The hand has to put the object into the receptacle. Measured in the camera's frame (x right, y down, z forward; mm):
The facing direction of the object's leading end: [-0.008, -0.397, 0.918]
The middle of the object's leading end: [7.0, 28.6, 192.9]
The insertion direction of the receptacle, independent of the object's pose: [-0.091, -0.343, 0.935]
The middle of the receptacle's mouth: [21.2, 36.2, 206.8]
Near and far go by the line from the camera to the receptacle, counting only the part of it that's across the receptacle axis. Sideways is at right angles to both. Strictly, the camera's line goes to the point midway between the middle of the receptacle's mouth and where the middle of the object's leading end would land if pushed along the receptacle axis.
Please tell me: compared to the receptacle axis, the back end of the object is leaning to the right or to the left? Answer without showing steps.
left
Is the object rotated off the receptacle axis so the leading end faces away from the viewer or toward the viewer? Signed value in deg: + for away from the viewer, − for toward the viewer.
-1.8
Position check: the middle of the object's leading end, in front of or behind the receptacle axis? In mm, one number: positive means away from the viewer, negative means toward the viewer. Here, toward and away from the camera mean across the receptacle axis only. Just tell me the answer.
-16
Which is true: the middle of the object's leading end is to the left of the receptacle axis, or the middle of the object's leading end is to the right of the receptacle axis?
left
